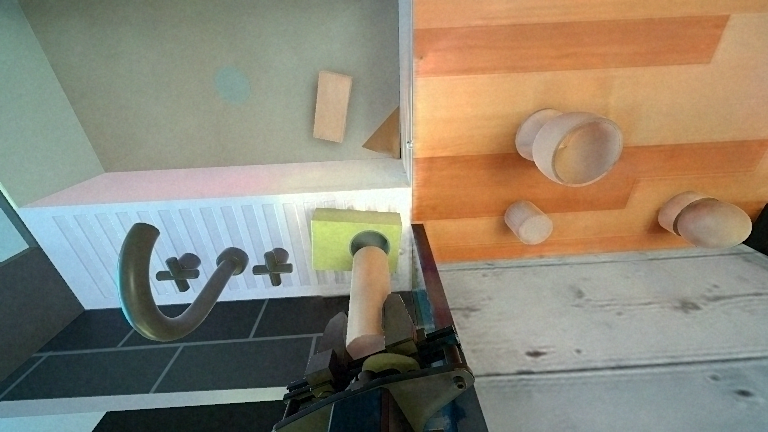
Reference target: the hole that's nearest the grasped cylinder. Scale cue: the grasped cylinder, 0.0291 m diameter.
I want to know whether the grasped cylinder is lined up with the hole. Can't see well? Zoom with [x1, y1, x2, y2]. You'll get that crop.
[250, 130, 450, 330]
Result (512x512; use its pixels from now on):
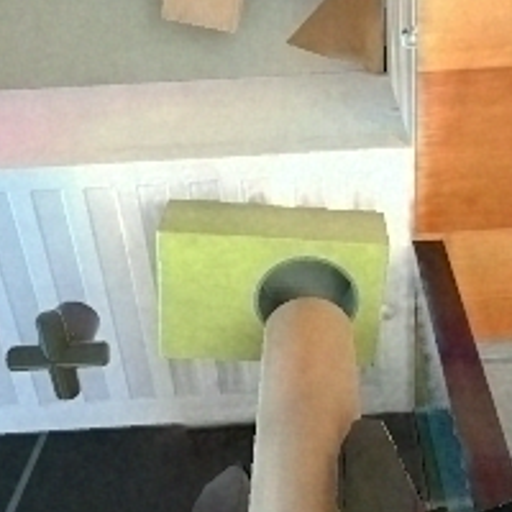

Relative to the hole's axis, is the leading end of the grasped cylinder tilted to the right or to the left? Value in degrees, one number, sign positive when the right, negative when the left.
0

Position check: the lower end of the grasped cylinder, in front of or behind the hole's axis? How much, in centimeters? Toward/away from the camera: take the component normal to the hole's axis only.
behind, 0.66 cm

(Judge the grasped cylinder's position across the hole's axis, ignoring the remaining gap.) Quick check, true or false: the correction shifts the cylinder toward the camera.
True

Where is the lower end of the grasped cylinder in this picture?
[308, 334]

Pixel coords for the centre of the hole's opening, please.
[306, 301]

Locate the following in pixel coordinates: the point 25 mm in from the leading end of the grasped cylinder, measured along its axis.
[308, 383]

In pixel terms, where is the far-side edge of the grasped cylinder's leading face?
[308, 370]

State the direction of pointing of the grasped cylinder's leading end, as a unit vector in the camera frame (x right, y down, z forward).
[-0.05, -0.45, 0.89]

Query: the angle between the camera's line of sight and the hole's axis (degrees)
34 degrees

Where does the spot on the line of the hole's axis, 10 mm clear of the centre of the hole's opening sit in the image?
[306, 319]

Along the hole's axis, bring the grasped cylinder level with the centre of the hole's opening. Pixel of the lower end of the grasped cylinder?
[308, 317]
